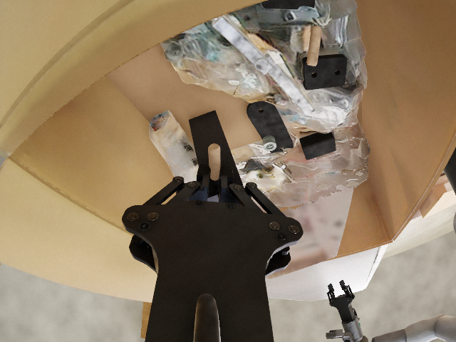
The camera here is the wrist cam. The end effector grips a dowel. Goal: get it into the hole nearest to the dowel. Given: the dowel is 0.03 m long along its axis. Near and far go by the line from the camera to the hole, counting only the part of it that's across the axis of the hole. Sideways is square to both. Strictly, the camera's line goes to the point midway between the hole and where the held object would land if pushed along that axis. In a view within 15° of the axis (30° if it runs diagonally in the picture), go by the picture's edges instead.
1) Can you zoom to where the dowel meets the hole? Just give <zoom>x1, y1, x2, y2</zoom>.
<zoom>150, 140, 250, 240</zoom>
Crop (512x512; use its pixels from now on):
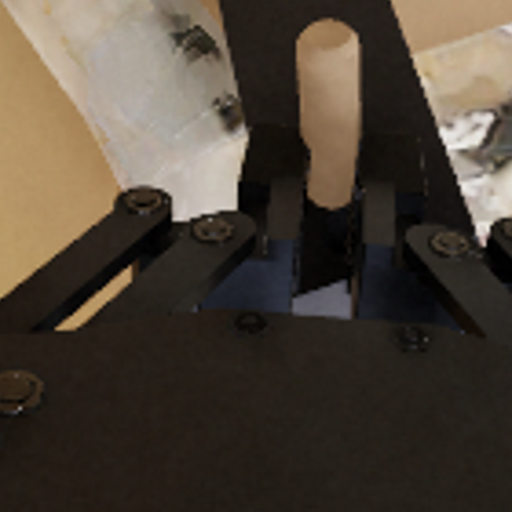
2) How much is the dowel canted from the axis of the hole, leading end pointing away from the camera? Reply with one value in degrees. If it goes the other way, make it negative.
-1
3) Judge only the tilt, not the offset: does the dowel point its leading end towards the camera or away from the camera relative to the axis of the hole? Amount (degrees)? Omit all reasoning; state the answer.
Towards, 1 degree
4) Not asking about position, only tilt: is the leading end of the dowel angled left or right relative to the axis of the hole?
Left
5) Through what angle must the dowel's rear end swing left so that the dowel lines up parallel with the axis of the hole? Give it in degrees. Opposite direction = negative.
16
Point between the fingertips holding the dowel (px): [331, 157]
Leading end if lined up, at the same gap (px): [332, 196]
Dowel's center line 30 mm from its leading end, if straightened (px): [267, 59]
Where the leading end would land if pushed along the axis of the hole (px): [348, 226]
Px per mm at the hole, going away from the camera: 5.3
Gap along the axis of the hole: 9.0 mm
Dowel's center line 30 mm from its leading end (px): [327, 34]
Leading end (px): [332, 193]
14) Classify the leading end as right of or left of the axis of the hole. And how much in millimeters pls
Right, 0.2 mm
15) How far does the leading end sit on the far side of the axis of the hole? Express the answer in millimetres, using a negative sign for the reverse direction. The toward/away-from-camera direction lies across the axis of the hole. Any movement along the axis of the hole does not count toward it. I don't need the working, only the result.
0.5
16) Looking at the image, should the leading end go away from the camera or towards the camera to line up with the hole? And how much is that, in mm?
Towards, 0.5 mm
